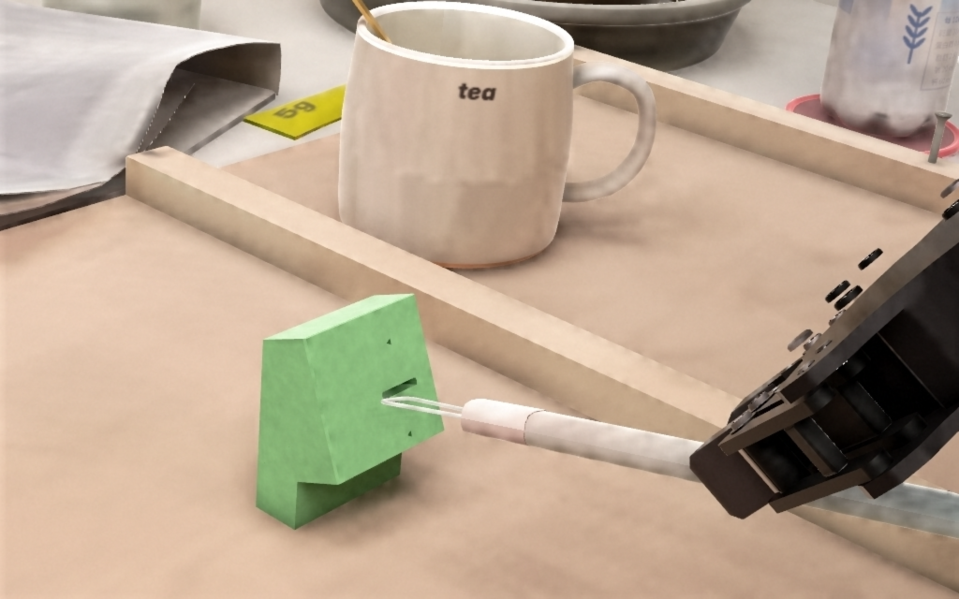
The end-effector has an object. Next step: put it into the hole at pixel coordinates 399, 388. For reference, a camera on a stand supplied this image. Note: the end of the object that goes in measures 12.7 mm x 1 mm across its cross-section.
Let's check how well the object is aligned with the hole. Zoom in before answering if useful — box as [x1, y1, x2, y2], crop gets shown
[300, 280, 530, 510]
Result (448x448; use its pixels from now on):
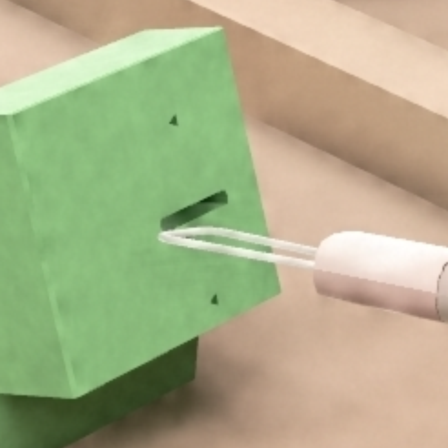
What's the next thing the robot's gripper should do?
Swing the object's rear end 8° up in the image and 5° closer to the camera, pivoting on its leading end. Turn it 14° counterclockwise, as seen from its rear end. Shift the object 2.9 mm up in the image and 4.2 mm farther from the camera. Then guide it straight in.
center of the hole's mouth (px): [194, 211]
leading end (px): [179, 232]
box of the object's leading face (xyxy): [152, 225, 206, 239]
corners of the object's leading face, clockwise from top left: [152, 232], [206, 225], [205, 232], [152, 239]
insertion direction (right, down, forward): [-0.74, 0.03, 0.67]
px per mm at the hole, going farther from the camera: 5.1
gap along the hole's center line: 1.3 mm
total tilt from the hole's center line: 9°
